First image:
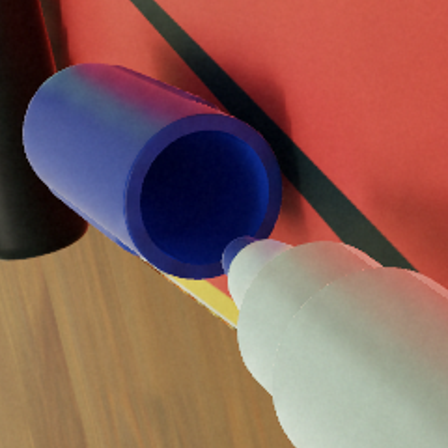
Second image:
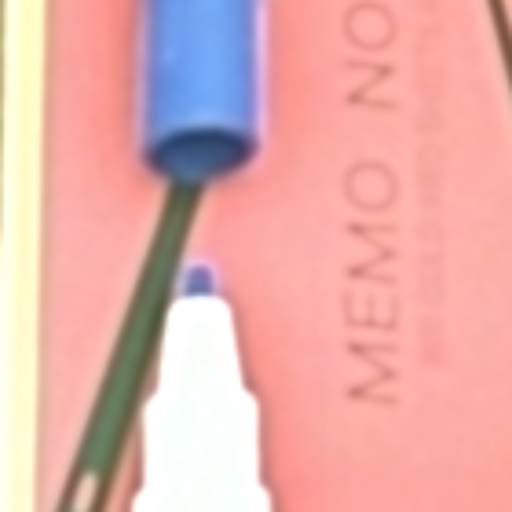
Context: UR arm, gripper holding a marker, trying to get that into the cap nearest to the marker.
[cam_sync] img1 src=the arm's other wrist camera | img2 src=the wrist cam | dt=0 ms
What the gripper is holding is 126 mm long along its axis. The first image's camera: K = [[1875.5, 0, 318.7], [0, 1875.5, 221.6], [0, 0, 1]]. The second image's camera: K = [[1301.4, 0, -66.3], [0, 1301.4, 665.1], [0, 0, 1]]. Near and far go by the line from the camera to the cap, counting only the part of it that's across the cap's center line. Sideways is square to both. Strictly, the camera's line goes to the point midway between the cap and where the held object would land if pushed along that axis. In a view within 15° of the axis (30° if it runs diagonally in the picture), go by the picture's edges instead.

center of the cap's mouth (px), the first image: (205, 197)
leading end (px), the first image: (241, 256)
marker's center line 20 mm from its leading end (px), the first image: (326, 330)
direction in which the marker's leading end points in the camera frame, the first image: [-0.34, -0.24, 0.91]
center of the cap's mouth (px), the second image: (199, 153)
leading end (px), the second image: (198, 266)
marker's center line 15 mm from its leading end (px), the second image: (199, 384)
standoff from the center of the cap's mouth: 15.7 mm
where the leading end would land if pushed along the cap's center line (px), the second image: (200, 140)
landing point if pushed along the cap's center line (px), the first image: (173, 213)

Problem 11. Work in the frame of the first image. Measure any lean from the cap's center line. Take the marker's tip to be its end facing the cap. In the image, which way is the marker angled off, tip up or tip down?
Tip up

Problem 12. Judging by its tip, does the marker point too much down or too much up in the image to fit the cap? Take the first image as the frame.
up

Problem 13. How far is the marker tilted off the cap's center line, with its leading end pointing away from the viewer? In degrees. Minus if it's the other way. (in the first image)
3.4

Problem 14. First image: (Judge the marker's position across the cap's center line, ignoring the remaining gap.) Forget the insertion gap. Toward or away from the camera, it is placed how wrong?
Too much toward the camera

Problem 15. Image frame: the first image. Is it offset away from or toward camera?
Toward
